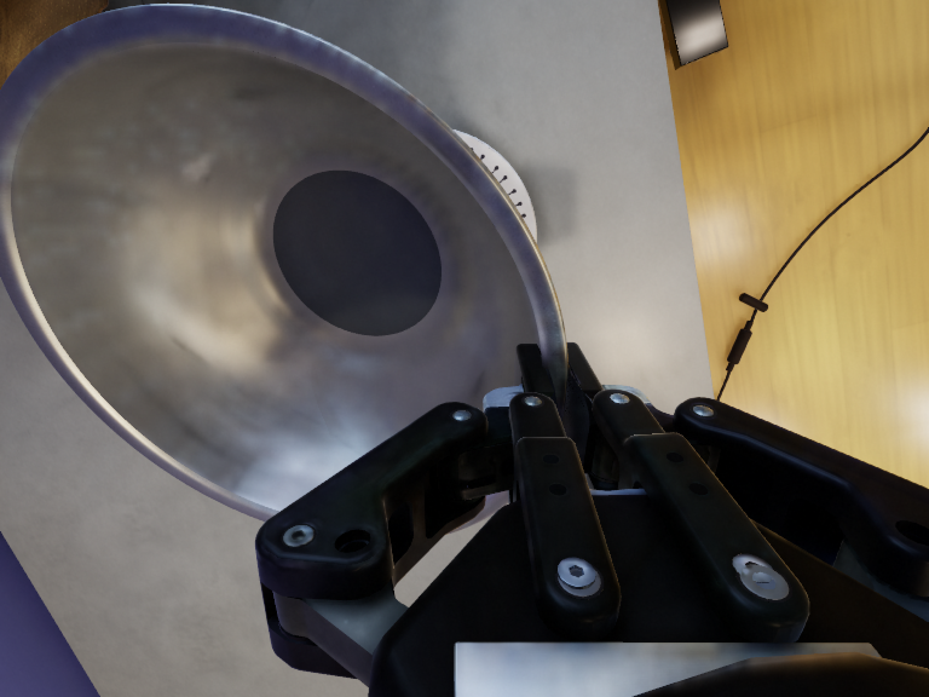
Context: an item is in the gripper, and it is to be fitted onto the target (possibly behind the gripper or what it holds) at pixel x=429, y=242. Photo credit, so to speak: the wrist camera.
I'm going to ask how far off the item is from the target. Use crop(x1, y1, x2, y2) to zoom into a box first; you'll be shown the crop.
crop(80, 0, 600, 520)
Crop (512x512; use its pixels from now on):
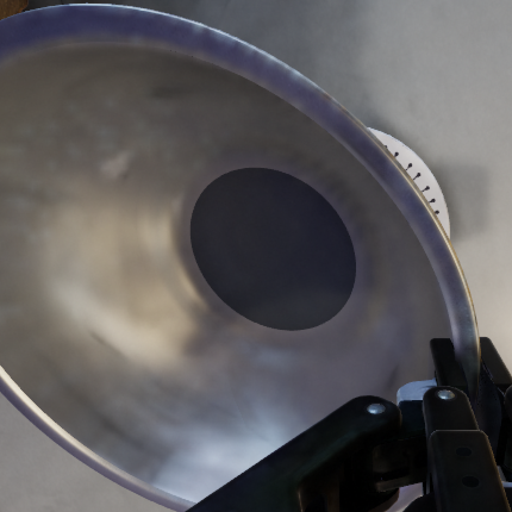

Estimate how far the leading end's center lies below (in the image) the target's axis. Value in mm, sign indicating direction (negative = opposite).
6.2

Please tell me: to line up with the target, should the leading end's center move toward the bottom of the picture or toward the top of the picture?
Up

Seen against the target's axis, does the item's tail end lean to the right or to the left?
Left

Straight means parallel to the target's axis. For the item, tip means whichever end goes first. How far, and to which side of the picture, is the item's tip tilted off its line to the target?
9° to the right

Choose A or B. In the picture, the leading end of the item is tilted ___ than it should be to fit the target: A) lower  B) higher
B
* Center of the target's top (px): (344, 238)
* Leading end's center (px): (272, 256)
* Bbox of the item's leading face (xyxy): [178, 151, 369, 339]
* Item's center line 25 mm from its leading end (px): (249, 282)
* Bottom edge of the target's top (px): (346, 339)
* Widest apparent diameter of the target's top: 216 px
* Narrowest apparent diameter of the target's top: 207 px
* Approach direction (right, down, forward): [0.06, -0.29, 0.95]
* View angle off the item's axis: 35 degrees
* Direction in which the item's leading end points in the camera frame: [0.22, -0.57, 0.79]
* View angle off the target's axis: 9 degrees

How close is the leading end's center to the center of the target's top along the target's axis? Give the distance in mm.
Unclear when looking along the axis: roughly 16 to 42 mm. A side view would settle it.
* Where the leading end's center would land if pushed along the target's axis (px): (284, 250)
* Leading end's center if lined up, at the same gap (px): (337, 242)
